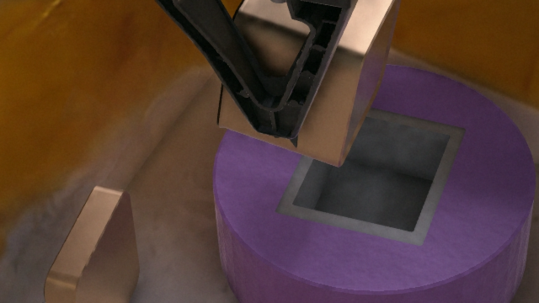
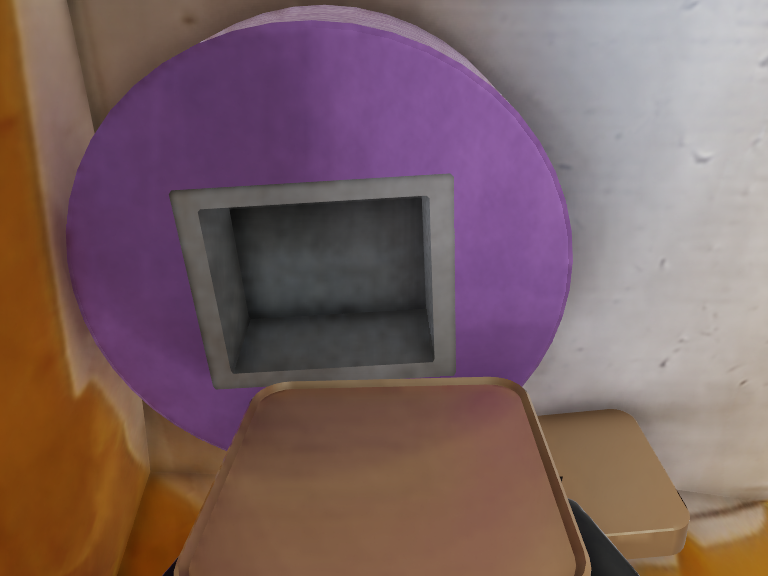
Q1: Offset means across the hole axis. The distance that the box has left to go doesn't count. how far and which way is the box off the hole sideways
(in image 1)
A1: 23.4 mm left
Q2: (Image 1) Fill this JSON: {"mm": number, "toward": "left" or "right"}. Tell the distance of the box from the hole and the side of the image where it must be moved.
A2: {"mm": 23.4, "toward": "right"}
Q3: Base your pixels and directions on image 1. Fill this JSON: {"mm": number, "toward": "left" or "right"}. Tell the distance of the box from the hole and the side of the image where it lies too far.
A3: {"mm": 23.4, "toward": "left"}
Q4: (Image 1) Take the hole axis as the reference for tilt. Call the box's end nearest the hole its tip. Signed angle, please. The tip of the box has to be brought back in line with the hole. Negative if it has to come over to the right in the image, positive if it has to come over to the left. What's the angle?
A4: -9.1°
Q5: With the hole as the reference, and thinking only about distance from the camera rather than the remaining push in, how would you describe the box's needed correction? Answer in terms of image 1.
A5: Further from the camera
